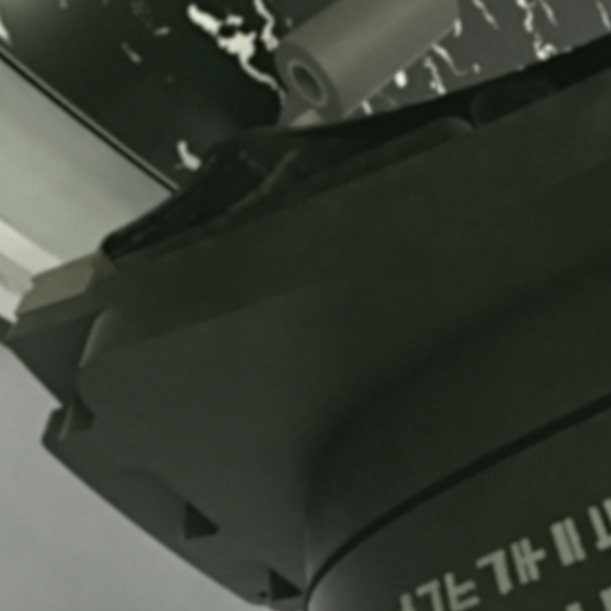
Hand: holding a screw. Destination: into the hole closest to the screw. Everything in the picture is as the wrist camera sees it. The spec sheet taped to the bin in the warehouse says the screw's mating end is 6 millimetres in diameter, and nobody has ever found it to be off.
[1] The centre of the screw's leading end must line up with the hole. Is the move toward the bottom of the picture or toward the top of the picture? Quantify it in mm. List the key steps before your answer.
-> Leading end at (317, 117), hole at (307, 83)
Gap along the axis ≈ 2.8 mm
Pushed straight in, it lands at (325, 111)
Its miss has a component of 33.0 px toward the bottom of the picture
Scale that way ≈ 3.94 px/mm
Offset = 33.0 / 3.94 = 8.4 mm
So: Up, 8.4 mm

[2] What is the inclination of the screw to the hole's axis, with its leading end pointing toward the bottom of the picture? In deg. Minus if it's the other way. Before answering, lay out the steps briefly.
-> Leading end at (317, 117)
10 mm back along its center line: (288, 140)
If it were straight, that would be at (288, 140)
The difference has a component of 0.4 px toward the bottom of the picture
At about 4.04 px/mm, that's 0.4 / 4.04 = 0.1 mm
Its back end leans asin(0.1 / 10) = 1° that way, so its leading end points toward the top of the picture
So: -1
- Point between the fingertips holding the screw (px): (266, 159)
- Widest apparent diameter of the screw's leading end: 24 px
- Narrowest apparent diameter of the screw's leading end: 9 px
